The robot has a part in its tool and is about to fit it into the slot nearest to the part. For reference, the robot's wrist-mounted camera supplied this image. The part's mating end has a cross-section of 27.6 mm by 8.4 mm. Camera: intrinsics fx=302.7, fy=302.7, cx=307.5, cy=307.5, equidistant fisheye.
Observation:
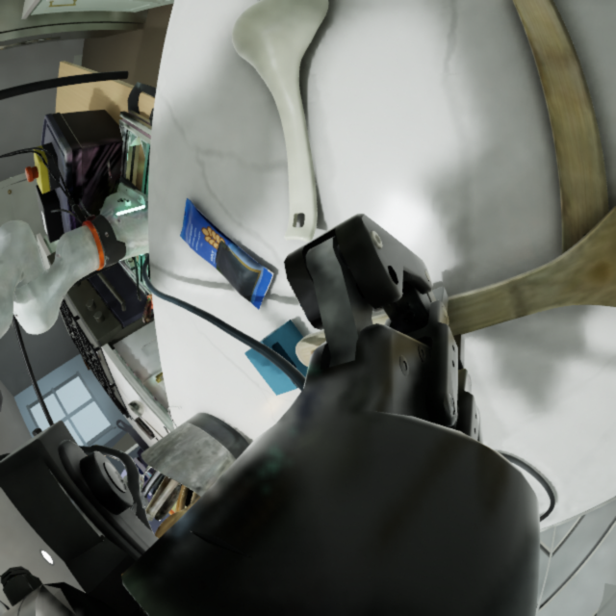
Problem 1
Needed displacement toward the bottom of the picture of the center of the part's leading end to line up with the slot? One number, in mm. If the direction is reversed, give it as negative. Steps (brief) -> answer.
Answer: Leading end at x=299, y=354, slot at x=284, y=357
Gap along the axis ≈ 24.4 mm
Pushed straight in, it lands at x=283, y=362
Its miss has a component of 5.0 px toward the bottom of the picture
Scale that way ≈ 1.15 px/mm
Offset = 5.0 / 1.15 = 4.3 mm
So: -4.3

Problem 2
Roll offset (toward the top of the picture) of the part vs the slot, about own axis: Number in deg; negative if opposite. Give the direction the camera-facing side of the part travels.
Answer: 2

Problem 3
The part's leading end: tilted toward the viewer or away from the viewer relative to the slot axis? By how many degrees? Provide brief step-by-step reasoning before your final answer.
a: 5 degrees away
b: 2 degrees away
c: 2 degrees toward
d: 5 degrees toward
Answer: Leading end at x=299, y=354
50 mm back along its center line: x=349, y=344
If it were straight, that would be at x=341, y=333
The difference has a component of 3.9 px away from the viewer
At about 0.97 px/mm, that's 3.9 / 0.97 = 4.0 mm
Its tail end leans asin(4.0 / 50) = 5° that way, so its leading end points toward the viewer
So: d

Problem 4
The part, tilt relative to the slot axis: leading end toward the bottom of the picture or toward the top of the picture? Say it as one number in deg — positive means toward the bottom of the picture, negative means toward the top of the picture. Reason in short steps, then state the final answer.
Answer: Leading end at x=299, y=354
50 mm back along its center line: x=349, y=344
If it were straight, that would be at x=341, y=333
The difference has a component of 13.0 px toward the bottom of the picture
At about 1.45 px/mm, that's 13.0 / 1.45 = 9.0 mm
Its tail end leans asin(9.0 / 50) = 10° that way, so its leading end points toward the top of the picture
So: -10

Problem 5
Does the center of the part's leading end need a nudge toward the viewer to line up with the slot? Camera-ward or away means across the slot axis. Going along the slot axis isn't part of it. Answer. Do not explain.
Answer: No
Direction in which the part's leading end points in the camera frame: [-0.71, 0.25, 0.66]
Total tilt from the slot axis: 11 degrees
